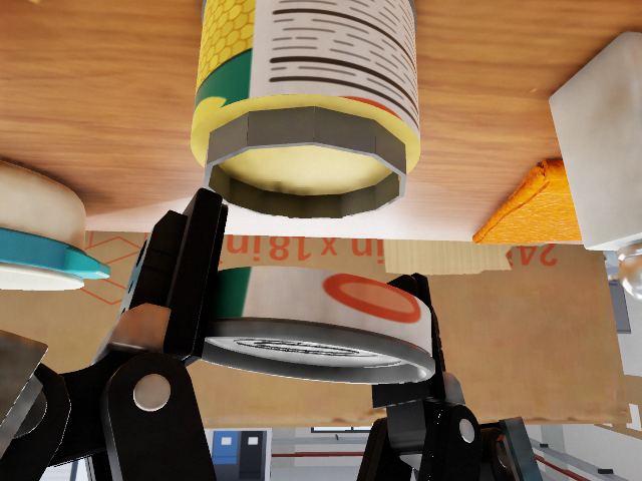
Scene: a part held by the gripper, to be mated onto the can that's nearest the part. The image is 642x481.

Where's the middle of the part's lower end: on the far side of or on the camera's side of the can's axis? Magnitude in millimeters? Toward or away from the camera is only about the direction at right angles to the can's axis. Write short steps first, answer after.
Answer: Leading end at [309, 311], can at [305, 190]
Gap along the axis ≈ 32.8 mm
Pushed straight on, it lands at [312, 196]
Its miss has a component of 5.8 px away from the camera
Scale that way ≈ 1.25 px/mm
Offset = 5.8 / 1.25 = 4.6 mm
Answer: far side, 4.6 mm
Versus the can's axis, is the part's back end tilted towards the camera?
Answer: yes
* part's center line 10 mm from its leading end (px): [305, 349]
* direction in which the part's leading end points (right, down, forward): [0.10, -0.89, 0.44]
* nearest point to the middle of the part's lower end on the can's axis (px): [302, 310]
